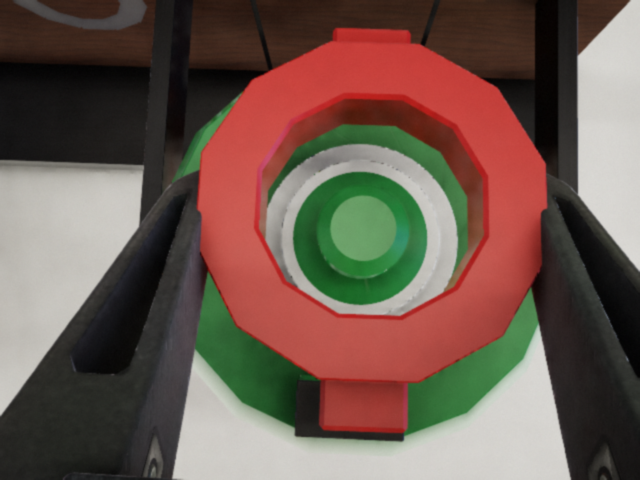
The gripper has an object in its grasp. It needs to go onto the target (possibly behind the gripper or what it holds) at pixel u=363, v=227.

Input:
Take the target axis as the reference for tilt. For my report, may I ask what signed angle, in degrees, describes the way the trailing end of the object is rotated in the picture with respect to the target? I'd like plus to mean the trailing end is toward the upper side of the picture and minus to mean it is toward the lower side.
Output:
+5°
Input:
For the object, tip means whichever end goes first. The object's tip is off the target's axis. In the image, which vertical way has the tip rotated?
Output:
Down
